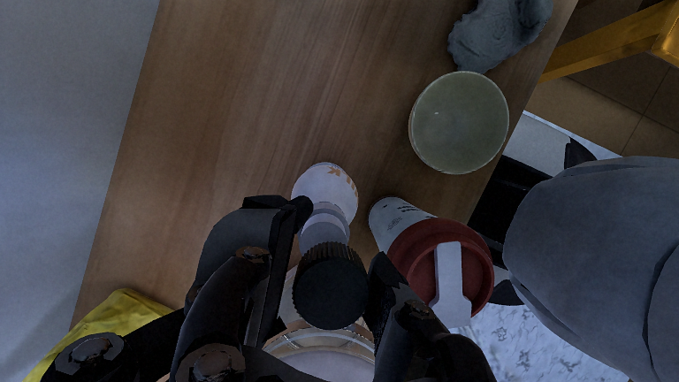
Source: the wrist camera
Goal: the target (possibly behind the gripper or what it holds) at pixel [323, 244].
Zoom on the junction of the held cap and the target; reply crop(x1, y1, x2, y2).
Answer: crop(230, 180, 380, 330)
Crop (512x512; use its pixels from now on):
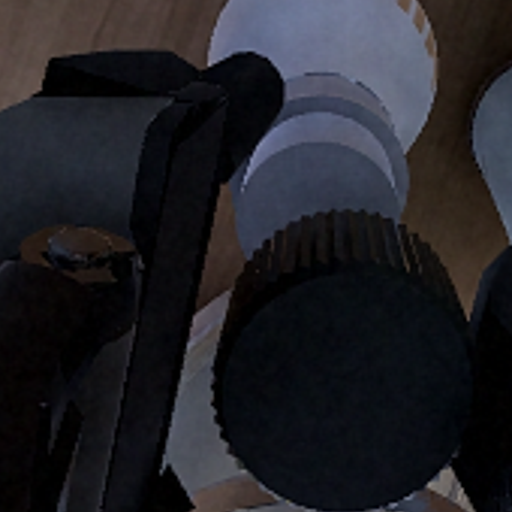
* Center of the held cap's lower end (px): (343, 320)
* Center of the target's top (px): (318, 220)
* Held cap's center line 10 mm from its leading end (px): (345, 355)
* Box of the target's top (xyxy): [235, 140, 399, 298]
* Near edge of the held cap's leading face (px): (343, 207)
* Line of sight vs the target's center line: 22 degrees
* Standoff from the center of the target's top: 20.9 mm
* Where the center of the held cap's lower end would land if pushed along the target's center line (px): (341, 256)
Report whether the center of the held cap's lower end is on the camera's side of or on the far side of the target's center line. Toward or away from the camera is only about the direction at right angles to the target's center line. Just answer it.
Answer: Far side
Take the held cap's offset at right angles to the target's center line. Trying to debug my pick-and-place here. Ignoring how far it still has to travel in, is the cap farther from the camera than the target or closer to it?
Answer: Farther
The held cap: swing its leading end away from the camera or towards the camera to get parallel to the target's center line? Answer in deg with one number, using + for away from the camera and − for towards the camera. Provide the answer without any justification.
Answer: -4
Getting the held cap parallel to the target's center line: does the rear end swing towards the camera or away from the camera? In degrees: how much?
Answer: 4 degrees away
